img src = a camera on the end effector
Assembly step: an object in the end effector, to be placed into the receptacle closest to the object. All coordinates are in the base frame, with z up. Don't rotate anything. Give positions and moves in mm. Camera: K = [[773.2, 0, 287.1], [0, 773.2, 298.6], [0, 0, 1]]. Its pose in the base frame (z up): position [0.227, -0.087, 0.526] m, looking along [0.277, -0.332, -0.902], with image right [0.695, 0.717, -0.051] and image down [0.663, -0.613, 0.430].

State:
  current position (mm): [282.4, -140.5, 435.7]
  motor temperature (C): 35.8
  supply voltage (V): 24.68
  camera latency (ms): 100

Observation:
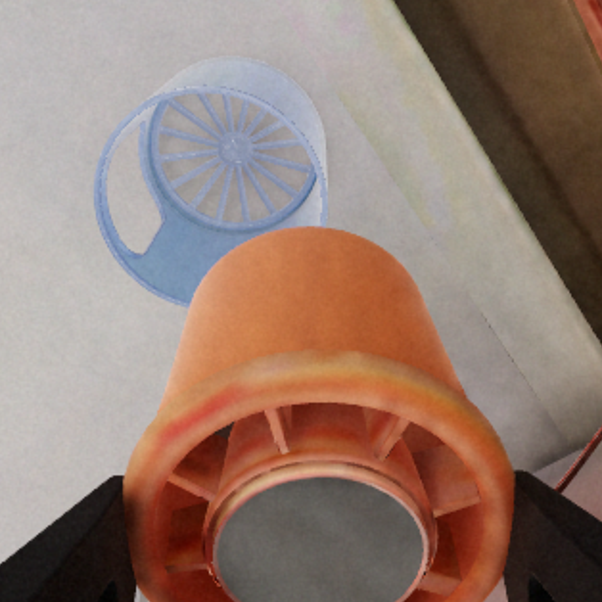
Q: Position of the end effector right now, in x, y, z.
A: [282.4, -140.5, 435.7]
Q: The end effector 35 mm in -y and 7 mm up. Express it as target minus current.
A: [0.0, -35.0, 7.0]
